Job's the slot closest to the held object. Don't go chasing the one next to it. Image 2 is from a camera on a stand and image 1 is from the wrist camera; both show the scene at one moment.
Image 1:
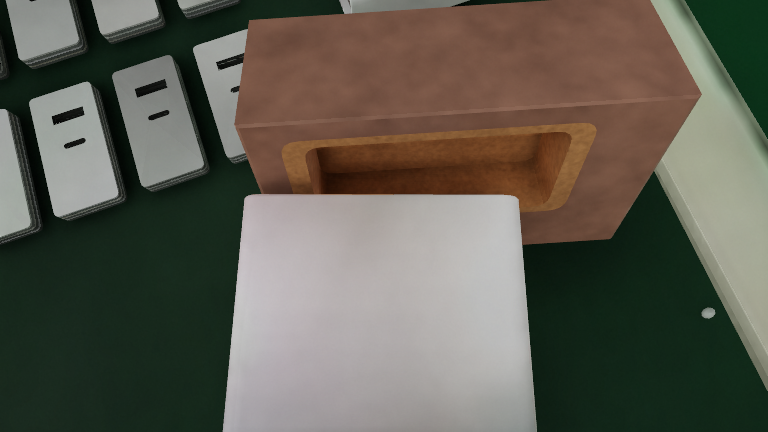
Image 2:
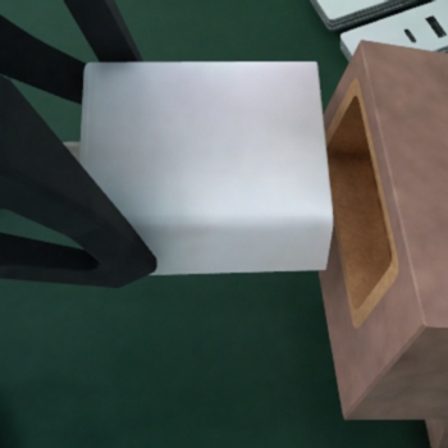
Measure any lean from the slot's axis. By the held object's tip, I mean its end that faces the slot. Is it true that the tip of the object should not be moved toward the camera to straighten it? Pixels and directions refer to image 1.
Yes

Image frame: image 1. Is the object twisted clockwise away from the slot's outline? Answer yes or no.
Yes

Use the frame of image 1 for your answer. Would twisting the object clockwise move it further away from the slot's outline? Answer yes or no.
Yes

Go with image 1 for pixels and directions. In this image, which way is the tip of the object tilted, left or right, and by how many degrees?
Right, 4.6 degrees

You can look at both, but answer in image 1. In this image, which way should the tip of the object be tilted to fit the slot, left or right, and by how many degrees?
Left, 4.6 degrees

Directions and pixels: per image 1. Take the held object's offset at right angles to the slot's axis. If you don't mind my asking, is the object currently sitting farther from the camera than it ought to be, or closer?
farther

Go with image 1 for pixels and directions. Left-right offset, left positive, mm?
12 mm
